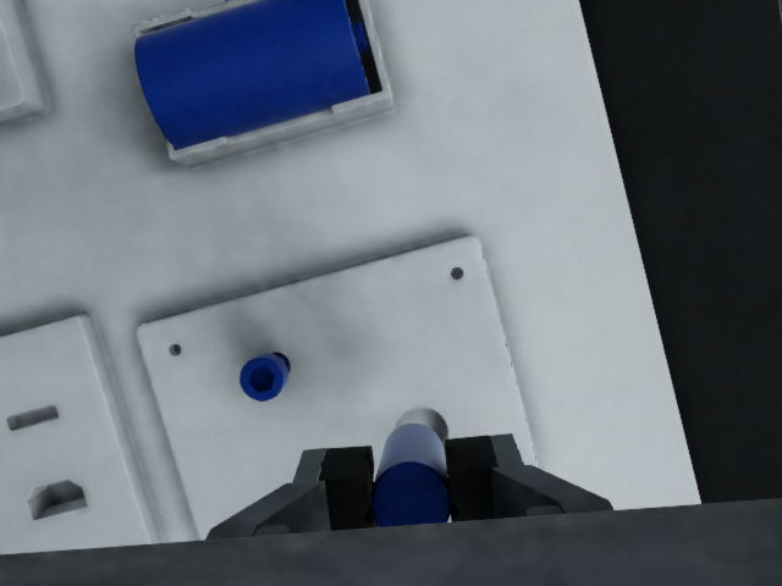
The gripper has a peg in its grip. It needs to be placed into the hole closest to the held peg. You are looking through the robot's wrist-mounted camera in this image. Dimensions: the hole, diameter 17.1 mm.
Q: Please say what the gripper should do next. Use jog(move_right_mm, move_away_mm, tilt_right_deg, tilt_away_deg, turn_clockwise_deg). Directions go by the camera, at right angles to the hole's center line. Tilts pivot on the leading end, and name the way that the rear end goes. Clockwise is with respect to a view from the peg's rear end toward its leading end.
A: jog(2.1, 3.2, 0, 7, 0)
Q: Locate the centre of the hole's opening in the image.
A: [420, 434]
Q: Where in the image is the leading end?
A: [413, 452]
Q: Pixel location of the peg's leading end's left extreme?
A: [383, 453]
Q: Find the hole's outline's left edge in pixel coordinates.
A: [392, 434]
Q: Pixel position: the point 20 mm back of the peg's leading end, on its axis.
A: [412, 469]
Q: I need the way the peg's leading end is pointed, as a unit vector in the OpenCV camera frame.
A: [0.04, 0.03, 1.00]
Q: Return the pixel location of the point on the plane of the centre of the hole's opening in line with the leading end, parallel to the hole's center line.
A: [413, 424]
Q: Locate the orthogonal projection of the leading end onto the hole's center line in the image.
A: [421, 464]
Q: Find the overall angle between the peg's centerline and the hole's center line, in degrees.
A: 7.0
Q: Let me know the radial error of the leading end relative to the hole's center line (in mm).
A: 3.8
